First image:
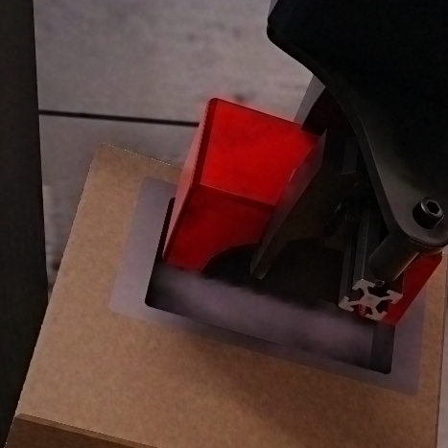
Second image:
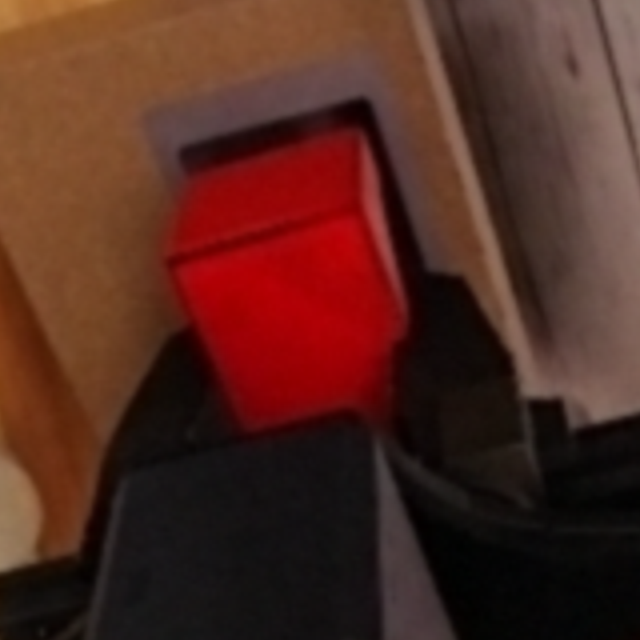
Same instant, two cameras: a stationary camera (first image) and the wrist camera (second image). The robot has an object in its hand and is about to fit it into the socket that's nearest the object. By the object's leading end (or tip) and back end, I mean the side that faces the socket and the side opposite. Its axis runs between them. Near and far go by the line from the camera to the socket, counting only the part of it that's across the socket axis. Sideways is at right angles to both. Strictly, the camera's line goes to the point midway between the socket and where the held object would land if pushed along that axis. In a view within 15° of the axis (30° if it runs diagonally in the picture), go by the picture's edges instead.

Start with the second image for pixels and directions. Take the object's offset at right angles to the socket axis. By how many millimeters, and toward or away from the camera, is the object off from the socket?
3 mm toward the camera.

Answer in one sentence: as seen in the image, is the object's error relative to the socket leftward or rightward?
Its error is rightward.

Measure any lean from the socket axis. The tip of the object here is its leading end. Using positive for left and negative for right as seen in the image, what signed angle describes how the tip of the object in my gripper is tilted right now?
3°

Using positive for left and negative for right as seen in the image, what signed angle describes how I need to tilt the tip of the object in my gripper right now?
-3°

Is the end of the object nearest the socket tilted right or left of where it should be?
left

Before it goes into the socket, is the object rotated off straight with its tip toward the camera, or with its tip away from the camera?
It's rotated with its tip away from the camera.

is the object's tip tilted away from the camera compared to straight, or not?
yes

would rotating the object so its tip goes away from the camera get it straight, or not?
no
